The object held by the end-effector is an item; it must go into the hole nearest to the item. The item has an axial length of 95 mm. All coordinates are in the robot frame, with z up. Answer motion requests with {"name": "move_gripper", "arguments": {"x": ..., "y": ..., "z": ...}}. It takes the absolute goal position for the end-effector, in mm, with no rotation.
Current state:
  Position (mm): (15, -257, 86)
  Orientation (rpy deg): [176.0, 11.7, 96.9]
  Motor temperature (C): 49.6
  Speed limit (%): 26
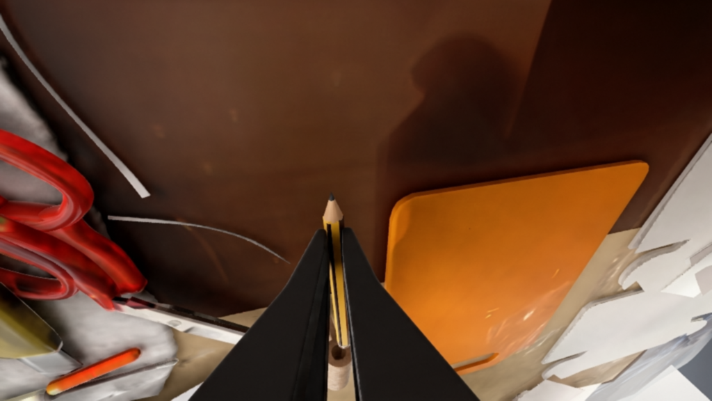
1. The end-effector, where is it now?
(15, -257, 86)
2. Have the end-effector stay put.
{"name": "move_gripper", "arguments": {"x": 15, "y": -257, "z": 86}}
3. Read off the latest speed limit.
26%
